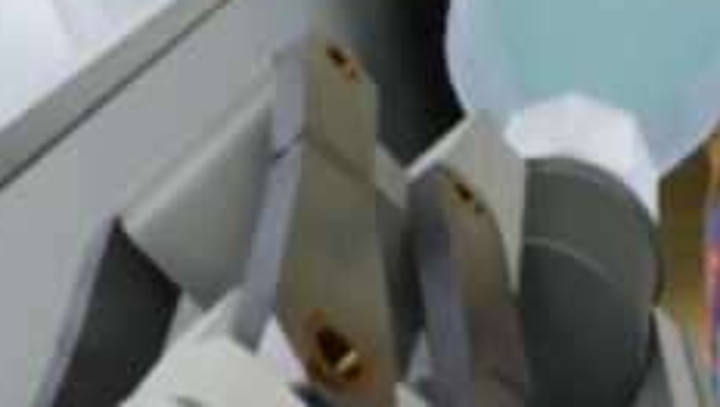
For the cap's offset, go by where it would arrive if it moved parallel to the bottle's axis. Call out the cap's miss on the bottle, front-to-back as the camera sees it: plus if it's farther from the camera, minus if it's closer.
+5.0 mm
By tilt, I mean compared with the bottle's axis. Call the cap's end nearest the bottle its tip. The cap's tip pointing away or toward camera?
away
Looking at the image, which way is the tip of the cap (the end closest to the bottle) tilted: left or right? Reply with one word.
right
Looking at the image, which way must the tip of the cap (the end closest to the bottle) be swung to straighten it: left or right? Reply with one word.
left
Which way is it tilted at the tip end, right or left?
right
